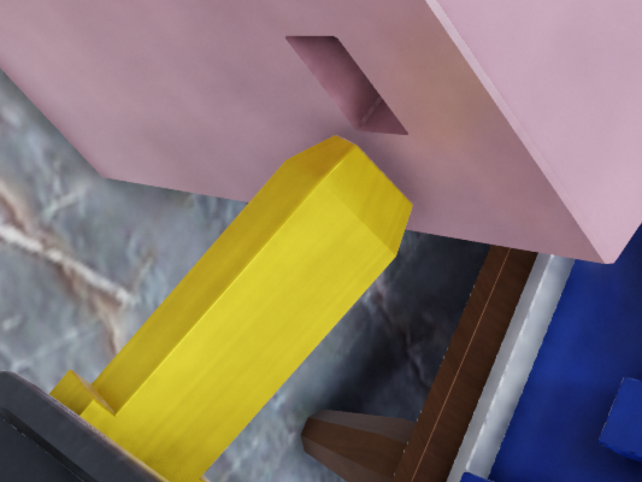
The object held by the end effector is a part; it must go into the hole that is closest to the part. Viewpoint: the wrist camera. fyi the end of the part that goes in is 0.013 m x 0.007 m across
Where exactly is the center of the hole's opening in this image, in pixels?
[346, 85]
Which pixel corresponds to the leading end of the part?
[375, 169]
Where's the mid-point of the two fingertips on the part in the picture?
[147, 456]
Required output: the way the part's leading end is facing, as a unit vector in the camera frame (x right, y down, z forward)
[0.65, -0.75, -0.08]
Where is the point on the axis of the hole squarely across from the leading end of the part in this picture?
[323, 117]
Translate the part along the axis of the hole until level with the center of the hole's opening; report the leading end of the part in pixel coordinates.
[398, 138]
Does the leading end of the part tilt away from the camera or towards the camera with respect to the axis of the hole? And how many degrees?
towards, 15 degrees
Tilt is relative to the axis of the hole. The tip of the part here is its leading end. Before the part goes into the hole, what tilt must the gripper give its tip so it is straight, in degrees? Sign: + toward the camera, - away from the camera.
-15°
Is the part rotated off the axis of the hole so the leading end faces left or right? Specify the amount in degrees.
right, 5 degrees
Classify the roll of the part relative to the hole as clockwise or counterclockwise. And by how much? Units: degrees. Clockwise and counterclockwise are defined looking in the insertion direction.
0 degrees
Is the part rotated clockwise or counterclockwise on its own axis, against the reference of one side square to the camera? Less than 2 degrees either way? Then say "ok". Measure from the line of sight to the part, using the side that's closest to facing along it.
clockwise
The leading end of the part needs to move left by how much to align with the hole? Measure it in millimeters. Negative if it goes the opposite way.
7
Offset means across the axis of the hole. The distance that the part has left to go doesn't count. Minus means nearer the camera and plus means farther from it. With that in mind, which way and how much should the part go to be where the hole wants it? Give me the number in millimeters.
-3 mm
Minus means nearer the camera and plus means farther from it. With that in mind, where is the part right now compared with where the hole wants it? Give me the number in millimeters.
+3 mm
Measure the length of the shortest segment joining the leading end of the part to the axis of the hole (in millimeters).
8 mm
